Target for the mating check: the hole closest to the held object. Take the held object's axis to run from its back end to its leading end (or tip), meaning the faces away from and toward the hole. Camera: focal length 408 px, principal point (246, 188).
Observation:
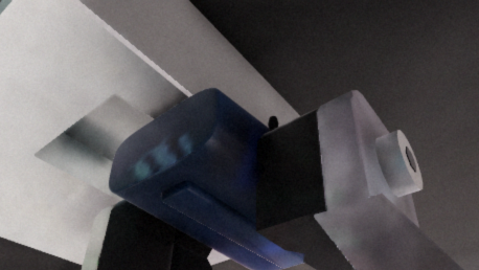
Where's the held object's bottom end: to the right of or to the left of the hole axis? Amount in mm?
15.6 mm right
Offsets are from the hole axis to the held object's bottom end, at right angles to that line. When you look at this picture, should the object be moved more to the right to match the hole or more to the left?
left
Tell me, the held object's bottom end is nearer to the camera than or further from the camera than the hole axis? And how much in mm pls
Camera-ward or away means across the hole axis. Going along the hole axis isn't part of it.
9.4 mm nearer
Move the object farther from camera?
Yes
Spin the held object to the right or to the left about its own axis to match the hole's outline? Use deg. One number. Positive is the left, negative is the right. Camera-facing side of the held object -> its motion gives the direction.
0
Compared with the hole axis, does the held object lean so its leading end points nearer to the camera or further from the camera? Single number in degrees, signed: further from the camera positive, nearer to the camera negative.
-1
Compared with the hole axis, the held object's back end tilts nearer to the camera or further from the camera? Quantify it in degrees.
1° further
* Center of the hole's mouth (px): (160, 178)
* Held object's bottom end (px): (243, 166)
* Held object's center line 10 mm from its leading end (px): (243, 214)
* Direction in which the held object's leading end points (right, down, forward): [0.00, -0.85, 0.53]
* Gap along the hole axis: 2.5 mm
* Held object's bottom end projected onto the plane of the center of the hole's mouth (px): (243, 155)
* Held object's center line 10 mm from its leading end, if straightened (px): (243, 213)
